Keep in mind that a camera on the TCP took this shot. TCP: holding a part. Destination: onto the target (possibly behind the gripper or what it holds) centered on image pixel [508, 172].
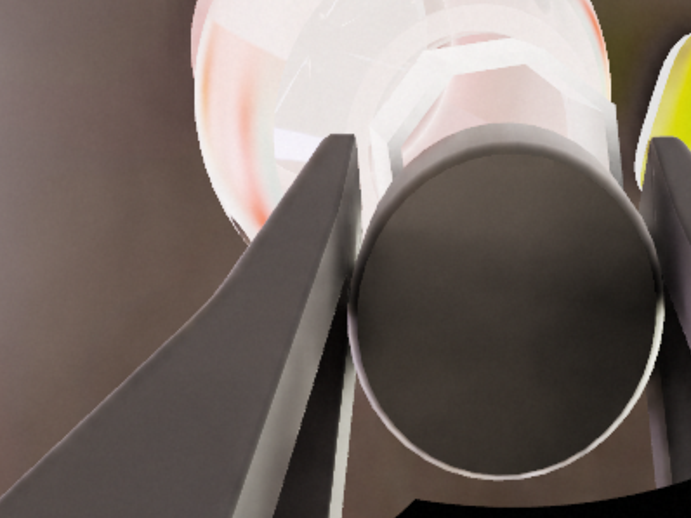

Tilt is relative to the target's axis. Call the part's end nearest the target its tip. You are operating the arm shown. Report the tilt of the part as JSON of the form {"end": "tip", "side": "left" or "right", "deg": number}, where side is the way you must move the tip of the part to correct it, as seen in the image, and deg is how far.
{"end": "tip", "side": "left", "deg": 13}

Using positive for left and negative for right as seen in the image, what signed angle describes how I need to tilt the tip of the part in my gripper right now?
13°

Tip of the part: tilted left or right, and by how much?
Right by 13°

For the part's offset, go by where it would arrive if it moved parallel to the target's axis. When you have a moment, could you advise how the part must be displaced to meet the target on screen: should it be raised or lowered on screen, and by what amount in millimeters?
Raised, 10.3 mm

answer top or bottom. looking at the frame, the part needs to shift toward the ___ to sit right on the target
top

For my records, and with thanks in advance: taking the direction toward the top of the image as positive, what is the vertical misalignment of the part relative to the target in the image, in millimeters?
-10.3 mm

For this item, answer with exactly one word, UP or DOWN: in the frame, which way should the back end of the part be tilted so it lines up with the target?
DOWN

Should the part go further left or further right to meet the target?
right

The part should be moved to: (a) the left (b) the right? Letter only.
b
